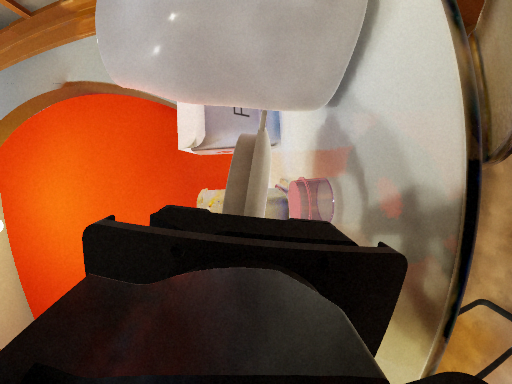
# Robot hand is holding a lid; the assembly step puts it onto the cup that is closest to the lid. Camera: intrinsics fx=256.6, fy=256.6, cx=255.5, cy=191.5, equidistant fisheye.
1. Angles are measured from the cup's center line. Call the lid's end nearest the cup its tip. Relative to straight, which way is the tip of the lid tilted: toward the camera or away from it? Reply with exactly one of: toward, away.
toward
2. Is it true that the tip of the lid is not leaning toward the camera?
No
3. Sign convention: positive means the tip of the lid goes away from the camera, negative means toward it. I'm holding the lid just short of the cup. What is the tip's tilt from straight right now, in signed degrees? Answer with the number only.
-5.7
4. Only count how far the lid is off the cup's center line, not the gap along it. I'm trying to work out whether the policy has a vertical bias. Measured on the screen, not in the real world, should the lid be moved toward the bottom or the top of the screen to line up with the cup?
Top
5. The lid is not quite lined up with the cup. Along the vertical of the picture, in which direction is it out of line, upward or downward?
Downward
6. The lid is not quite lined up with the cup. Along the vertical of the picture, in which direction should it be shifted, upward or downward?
Upward
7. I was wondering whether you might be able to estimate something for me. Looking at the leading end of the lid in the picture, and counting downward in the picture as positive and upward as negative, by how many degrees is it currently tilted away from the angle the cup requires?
+12.6°
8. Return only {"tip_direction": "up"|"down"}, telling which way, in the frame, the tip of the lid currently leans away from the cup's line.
{"tip_direction": "down"}
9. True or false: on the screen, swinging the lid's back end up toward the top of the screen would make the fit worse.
True
